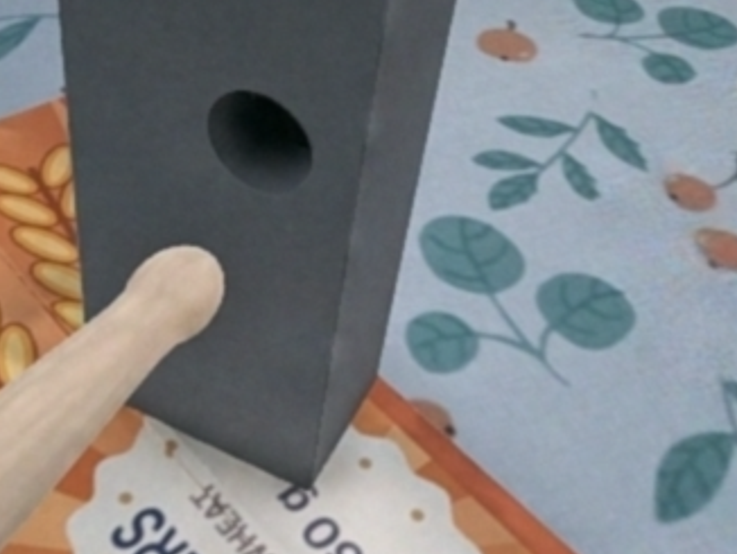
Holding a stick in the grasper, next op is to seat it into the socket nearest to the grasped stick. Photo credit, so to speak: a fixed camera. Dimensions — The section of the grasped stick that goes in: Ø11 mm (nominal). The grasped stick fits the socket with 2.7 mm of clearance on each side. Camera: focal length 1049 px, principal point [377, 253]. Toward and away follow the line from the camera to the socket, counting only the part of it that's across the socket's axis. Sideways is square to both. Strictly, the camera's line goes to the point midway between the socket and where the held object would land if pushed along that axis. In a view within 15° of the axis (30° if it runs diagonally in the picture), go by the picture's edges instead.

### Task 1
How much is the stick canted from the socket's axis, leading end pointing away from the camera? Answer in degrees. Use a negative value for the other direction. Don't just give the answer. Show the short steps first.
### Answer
Leading end at [210, 260]
20 mm back along its center line: [102, 363]
If it were straight, that would be at [121, 361]
The difference has a component of 16.9 px away from the camera
At about 4.55 px/mm, that's 16.9 / 4.55 = 3.7 mm
Its tail end leans asin(3.7 / 20) = 11° that way, so its leading end points toward the camera
Final answer: -11

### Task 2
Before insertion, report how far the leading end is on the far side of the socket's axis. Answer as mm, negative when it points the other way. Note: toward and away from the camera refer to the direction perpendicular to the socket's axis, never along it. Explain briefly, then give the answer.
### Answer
Leading end at [210, 260], socket at [259, 143]
Gap along the axis ≈ 18.5 mm
Pushed straight in, it lands at [278, 182]
Its miss has a component of 16.1 px away from the camera
Scale that way ≈ 5.01 px/mm
Offset = 16.1 / 5.01 = 3.2 mm
Final answer: +3.2

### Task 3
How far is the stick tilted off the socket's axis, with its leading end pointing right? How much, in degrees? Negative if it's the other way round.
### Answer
+4

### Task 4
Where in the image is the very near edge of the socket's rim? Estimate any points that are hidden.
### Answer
[288, 110]

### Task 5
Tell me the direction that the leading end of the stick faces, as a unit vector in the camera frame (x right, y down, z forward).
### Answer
[0.55, -0.61, 0.57]
